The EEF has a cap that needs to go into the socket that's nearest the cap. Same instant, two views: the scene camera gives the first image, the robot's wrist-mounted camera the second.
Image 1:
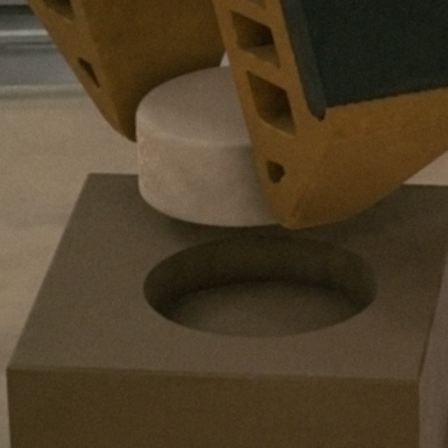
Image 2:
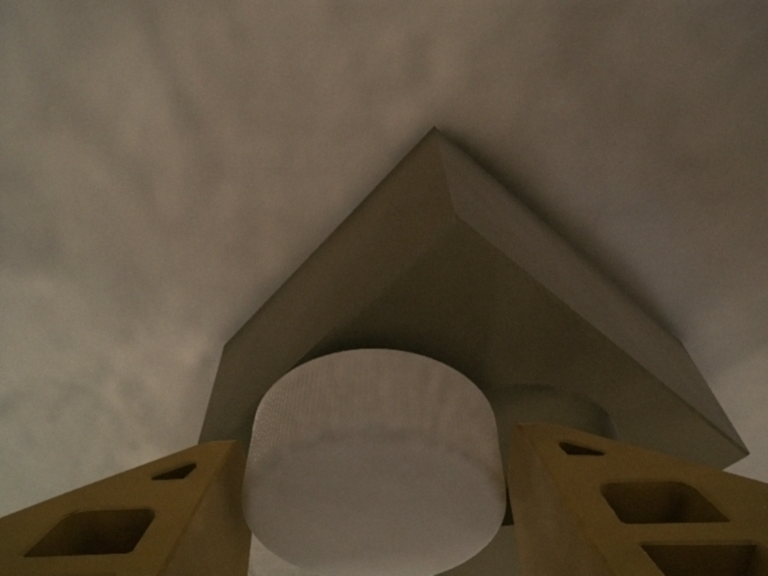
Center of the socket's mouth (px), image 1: (261, 285)
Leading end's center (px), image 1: (251, 181)
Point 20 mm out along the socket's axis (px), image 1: (258, 166)
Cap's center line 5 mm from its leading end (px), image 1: (249, 152)
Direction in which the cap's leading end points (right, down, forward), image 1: [0.04, 0.90, 0.44]
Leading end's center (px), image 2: (375, 437)
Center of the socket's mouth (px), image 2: (510, 462)
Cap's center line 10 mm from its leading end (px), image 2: (374, 494)
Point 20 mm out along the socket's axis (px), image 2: (536, 573)
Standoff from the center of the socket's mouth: 5.8 mm
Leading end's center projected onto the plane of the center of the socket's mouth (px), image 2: (374, 408)
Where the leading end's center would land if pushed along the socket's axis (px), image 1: (252, 214)

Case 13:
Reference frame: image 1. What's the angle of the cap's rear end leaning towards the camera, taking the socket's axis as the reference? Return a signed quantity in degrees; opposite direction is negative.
-1

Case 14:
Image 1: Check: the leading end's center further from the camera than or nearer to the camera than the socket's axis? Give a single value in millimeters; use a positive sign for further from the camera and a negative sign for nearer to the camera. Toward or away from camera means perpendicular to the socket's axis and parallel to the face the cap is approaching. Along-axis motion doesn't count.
26.7

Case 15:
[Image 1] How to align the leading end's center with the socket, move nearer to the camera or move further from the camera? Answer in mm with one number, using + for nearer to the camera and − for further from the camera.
26.7

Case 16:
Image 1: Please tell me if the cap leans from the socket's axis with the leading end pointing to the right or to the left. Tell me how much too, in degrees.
Right, 2 degrees

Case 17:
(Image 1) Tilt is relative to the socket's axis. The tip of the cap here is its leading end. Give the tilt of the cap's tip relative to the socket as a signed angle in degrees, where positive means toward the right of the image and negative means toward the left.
+2°

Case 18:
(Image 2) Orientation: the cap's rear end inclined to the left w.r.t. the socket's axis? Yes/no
Yes

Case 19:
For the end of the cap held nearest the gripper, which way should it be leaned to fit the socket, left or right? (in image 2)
right

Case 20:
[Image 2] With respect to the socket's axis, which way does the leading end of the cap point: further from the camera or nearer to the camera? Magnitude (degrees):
Nearer, 1 degree

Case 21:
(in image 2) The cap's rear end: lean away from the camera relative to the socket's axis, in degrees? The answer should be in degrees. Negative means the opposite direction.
1
